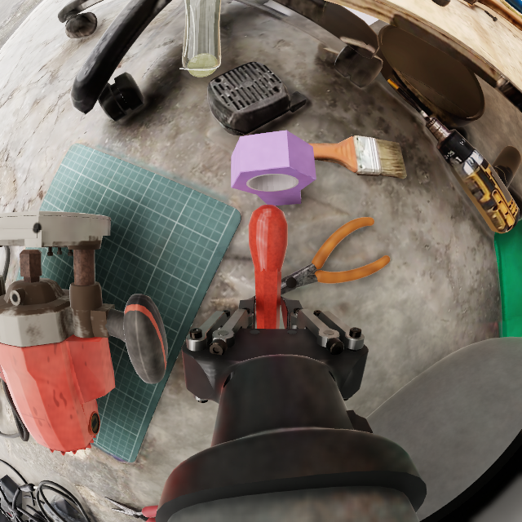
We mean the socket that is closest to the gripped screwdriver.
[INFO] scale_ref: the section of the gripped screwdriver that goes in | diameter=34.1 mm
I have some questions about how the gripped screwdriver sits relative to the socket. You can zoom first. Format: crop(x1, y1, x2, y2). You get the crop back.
crop(150, 130, 360, 340)
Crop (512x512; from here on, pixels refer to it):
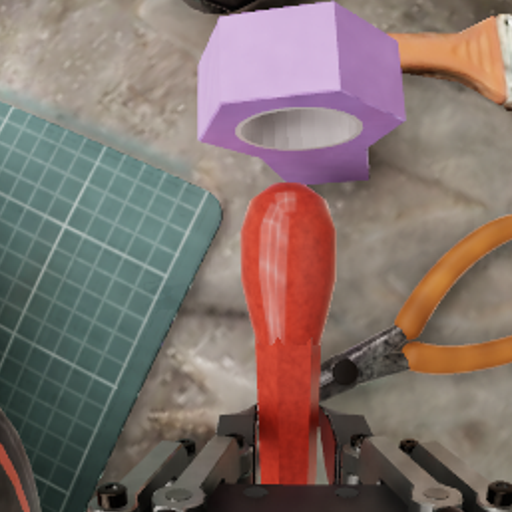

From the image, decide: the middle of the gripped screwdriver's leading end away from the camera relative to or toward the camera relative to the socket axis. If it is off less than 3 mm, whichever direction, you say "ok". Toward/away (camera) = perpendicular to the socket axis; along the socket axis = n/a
away

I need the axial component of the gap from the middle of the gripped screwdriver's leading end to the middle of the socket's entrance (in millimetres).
13.6 mm

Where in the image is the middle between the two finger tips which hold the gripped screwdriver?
(287, 411)

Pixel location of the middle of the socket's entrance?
(299, 130)

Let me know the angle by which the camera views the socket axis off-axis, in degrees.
70 degrees

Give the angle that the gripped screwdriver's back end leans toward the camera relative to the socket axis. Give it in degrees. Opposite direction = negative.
-1

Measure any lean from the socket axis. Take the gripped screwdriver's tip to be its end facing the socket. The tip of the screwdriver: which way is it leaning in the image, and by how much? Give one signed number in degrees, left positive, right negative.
-2°

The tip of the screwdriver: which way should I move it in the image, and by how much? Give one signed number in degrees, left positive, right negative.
2°

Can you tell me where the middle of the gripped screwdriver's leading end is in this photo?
(287, 187)

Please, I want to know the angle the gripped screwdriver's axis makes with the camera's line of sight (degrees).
76 degrees

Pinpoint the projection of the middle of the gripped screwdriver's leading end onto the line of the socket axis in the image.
(300, 168)

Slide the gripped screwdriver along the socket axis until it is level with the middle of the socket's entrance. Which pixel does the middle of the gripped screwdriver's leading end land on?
(286, 152)

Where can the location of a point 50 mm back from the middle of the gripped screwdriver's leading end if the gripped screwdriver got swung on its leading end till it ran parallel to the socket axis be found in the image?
(292, 323)

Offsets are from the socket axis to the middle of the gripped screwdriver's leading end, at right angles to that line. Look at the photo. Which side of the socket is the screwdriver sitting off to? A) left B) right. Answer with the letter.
A

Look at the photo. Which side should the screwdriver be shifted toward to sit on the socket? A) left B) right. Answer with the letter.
B

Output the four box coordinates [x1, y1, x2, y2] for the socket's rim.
[240, 109, 357, 148]

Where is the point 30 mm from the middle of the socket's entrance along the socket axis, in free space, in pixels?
(302, 216)

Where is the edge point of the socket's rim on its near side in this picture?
(299, 109)
